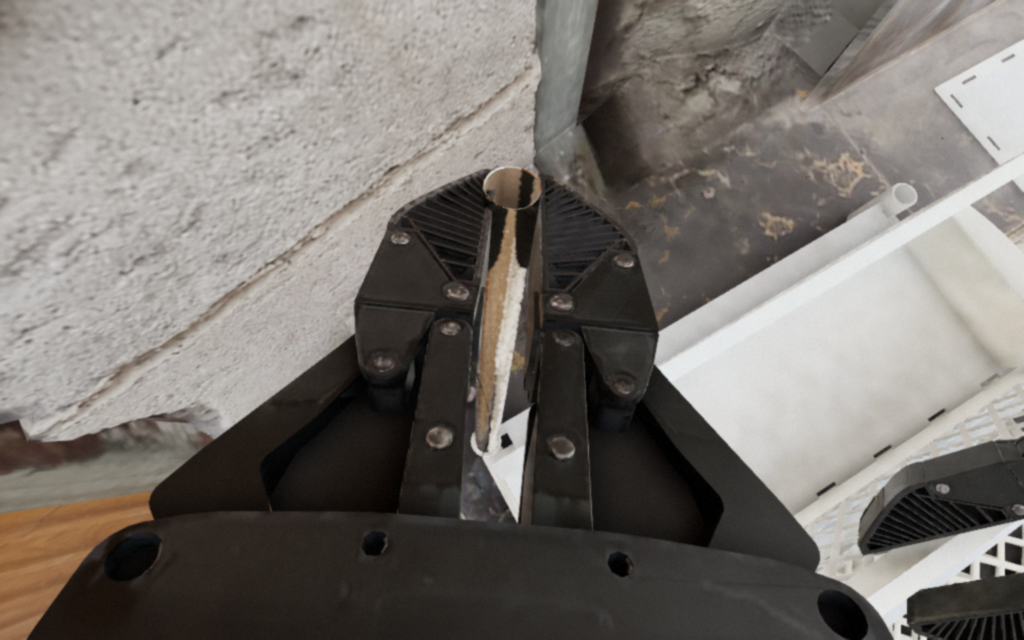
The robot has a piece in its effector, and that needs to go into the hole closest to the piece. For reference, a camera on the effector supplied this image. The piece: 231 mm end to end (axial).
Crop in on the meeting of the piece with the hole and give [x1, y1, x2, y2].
[440, 390, 540, 490]
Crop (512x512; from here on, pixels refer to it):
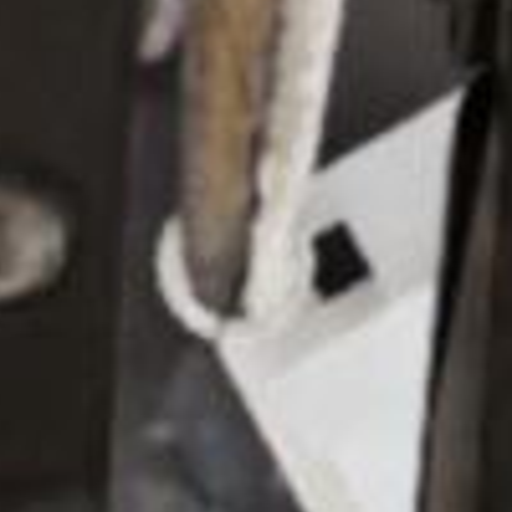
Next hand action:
Swing the piece's rear end 2° to the left and 16° toward the bottom of the picture, pivoting on its leading end. Then slide it straight in.
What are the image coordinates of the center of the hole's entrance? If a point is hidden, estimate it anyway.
(235, 261)
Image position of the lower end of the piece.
(236, 258)
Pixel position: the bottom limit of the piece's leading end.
(235, 318)
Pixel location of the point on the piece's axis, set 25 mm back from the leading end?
(242, 198)
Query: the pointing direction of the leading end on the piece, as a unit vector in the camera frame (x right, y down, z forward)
[-0.07, 0.50, 0.87]
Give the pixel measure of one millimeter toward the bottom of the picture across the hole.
7.9
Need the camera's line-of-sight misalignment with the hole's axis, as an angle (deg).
1
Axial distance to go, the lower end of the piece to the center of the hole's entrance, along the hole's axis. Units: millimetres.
Unclear when looking along the axis: probably 0 to 20 mm. A side view would settle it.
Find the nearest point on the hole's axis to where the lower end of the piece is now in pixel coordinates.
(235, 261)
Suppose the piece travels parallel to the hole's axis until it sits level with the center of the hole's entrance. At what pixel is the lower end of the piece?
(236, 258)
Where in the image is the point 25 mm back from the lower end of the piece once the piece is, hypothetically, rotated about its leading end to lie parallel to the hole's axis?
(233, 255)
